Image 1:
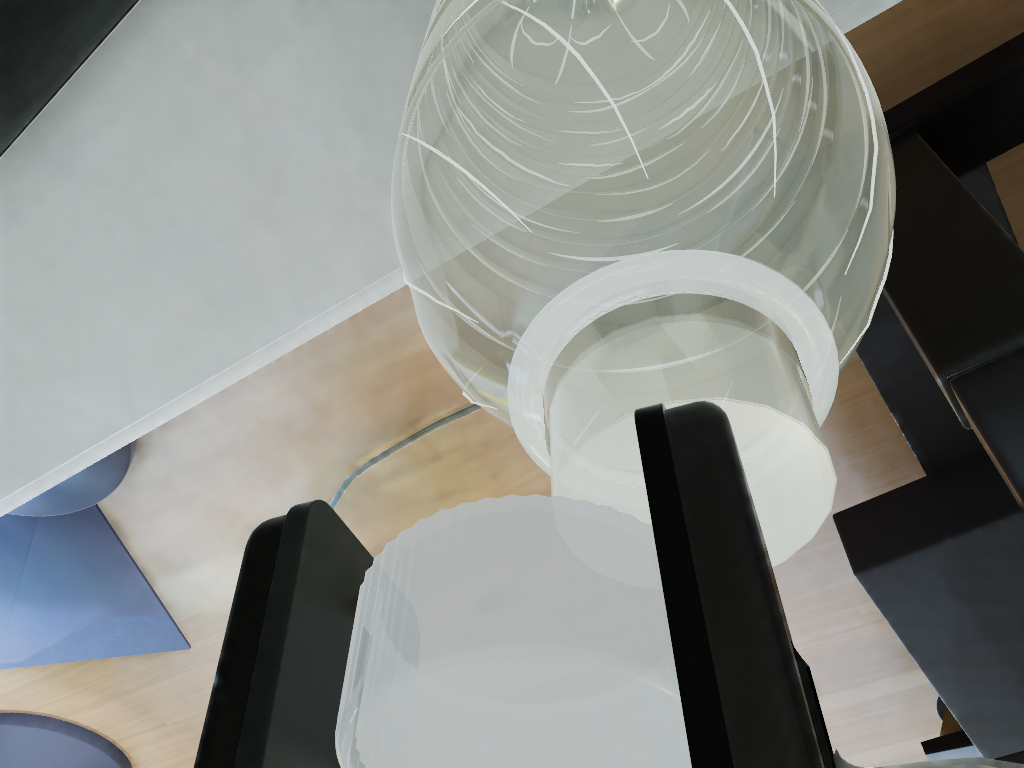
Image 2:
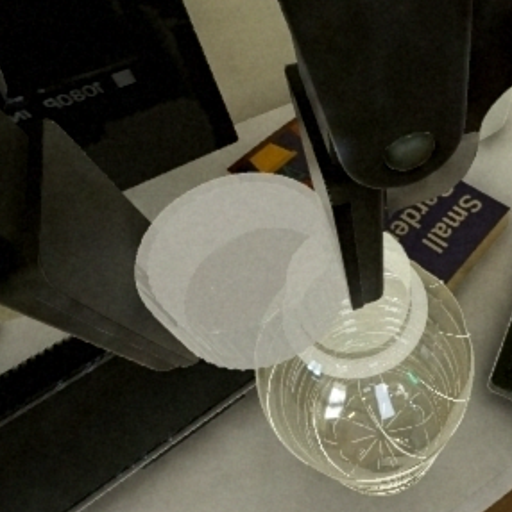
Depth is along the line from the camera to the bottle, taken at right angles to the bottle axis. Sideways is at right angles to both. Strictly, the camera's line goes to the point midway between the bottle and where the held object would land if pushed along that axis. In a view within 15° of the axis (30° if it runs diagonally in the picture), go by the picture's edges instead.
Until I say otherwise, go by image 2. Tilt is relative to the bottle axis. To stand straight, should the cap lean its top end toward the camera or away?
toward

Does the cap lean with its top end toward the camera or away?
away

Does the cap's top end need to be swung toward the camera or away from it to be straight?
The top end needs to be swung toward the camera.

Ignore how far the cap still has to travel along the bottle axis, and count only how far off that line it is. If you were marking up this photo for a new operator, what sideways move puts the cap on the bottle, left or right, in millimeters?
Right, 15.1 mm

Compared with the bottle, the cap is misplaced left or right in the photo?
Left
